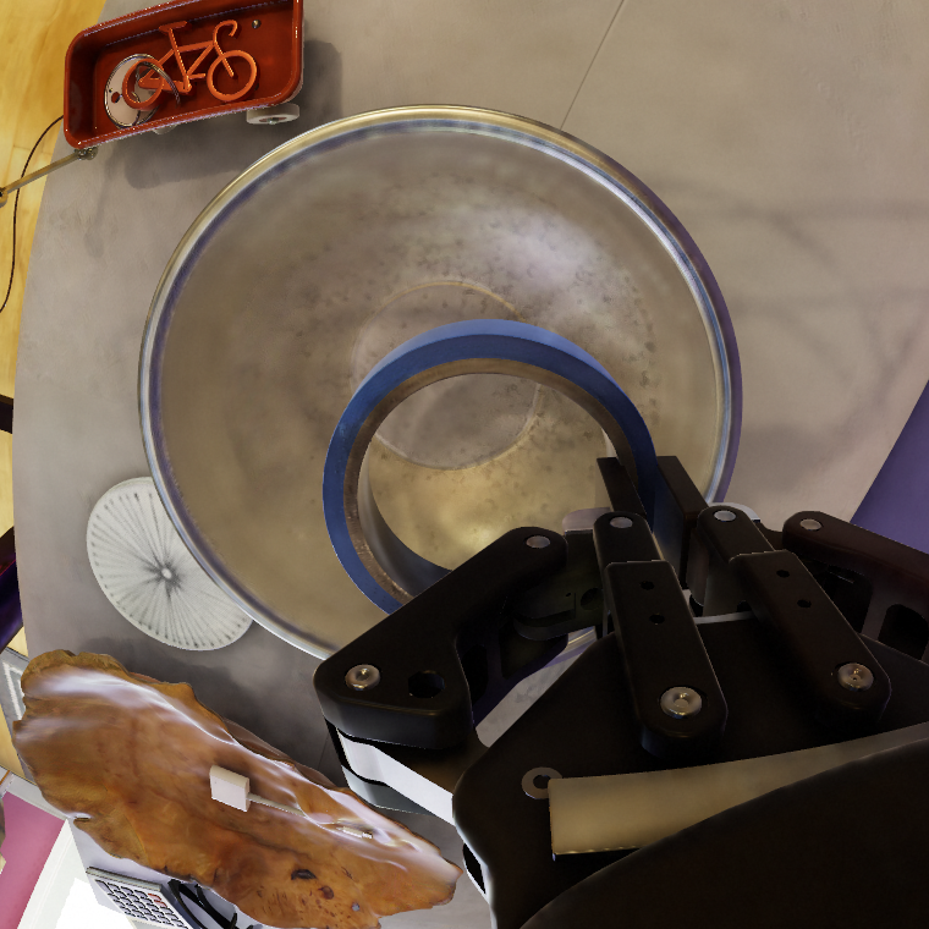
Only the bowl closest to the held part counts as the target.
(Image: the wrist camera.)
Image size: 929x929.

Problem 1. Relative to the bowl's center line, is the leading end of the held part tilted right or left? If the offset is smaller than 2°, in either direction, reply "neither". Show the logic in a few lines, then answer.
Leading end at x=488, y=473
20 mm back along its center line: x=489, y=502
If it were straight, that would be at x=489, y=503
The difference has a component of 0.1 px left
At about 3.63 px/mm, that's 0.1 / 3.63 = 0.0 mm
Its tail end leans asin(0.0 / 20) = 0° that way
=> neither
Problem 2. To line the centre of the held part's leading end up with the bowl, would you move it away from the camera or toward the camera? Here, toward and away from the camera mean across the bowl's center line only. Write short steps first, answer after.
Leading end at x=488, y=473, bowl at x=428, y=442
Gap along the axis ≈ 1.4 mm
Pushed straight in, it lands at x=488, y=471
Its miss has a component of 23.0 px away from the camera
Scale that way ≈ 3.03 px/mm
Offset = 23.0 / 3.03 = 7.6 mm
=> toward
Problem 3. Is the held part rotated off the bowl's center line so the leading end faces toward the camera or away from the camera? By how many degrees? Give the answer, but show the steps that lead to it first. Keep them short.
If it were straight, the held part would be seen about 24° from end-on
It's seen about 24° from end-on
Its tail end leans 24 - 24 = 0°
=> 0°
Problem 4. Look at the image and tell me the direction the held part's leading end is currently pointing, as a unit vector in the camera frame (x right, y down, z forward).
[-0.10, -0.37, 0.93]
